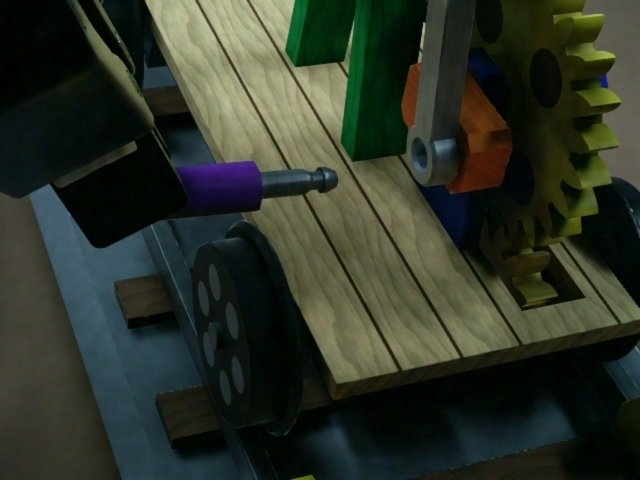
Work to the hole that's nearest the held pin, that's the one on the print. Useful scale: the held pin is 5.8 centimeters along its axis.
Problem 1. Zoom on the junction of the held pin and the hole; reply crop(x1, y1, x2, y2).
crop(170, 40, 460, 330)
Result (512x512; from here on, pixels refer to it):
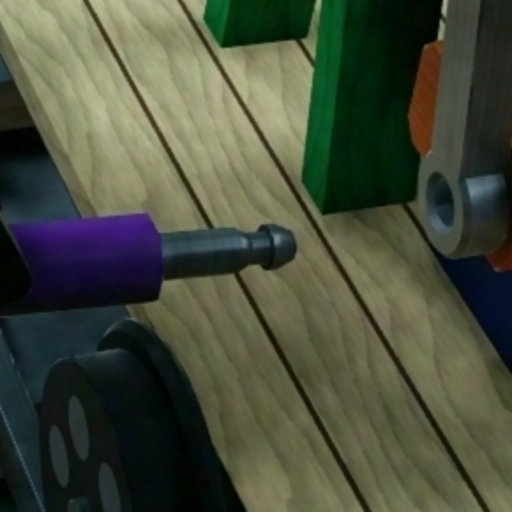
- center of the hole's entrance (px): (440, 203)

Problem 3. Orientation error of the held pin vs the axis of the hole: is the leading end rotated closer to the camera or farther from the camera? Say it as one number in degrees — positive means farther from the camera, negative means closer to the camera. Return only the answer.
4

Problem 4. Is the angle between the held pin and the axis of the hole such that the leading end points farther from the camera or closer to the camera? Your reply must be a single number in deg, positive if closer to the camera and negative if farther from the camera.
-4
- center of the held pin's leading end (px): (290, 245)
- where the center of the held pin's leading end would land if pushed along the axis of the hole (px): (435, 220)

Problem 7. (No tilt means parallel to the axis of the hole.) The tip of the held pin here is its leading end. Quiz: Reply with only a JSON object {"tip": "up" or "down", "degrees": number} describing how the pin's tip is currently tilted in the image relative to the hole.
{"tip": "down", "degrees": 4}

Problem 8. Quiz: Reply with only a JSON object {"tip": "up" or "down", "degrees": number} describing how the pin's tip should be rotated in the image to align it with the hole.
{"tip": "up", "degrees": 4}

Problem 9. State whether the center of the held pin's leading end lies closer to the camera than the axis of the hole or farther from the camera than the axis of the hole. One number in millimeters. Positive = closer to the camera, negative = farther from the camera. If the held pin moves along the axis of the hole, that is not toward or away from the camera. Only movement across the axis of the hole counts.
-2

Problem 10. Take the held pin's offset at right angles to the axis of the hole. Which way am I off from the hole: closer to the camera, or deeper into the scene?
Deeper into the scene.
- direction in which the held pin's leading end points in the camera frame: [0.91, -0.10, 0.40]
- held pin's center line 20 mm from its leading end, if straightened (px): (143, 269)
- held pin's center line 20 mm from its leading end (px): (145, 258)
